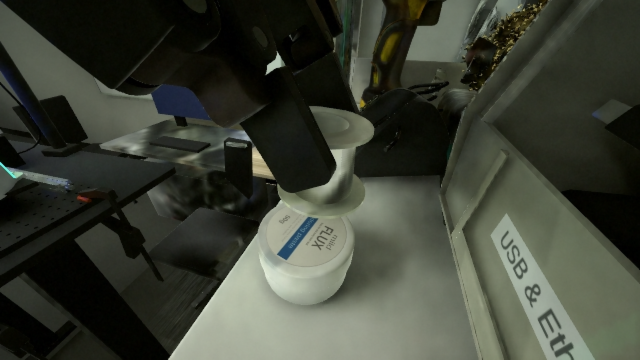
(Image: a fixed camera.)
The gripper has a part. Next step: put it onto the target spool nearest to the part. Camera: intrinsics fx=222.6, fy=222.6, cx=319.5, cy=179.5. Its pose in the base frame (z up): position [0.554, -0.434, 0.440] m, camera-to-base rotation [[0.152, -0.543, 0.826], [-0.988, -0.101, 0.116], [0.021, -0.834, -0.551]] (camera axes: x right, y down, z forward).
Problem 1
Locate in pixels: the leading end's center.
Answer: (321, 187)

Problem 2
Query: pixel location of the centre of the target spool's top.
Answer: (306, 229)

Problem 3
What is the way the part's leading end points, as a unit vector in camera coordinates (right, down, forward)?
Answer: [-0.04, 0.83, 0.56]

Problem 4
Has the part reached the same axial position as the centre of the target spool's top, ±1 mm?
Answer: no

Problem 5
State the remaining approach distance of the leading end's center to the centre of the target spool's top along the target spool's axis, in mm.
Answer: 30 mm

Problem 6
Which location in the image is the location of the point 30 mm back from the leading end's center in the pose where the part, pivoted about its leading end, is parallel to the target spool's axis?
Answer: (322, 128)

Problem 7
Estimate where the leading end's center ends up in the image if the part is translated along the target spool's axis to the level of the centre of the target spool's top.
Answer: (319, 230)

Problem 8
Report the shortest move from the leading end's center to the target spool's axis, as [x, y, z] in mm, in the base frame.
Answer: [0.0, 7.8, 0.0]

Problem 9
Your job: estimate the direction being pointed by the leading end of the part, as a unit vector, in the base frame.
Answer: [0.01, 0.02, -1.00]

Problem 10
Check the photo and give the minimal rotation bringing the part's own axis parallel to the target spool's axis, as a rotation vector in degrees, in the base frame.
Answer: [-1, 0, 0]

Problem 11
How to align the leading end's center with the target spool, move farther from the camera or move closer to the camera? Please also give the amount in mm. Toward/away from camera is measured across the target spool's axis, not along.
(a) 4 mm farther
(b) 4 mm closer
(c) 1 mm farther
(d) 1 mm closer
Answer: c

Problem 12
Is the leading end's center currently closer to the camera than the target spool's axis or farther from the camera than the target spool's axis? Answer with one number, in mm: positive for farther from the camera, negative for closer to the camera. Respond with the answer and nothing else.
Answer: -1

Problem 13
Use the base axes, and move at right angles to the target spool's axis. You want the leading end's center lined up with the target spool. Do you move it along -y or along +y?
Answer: +y
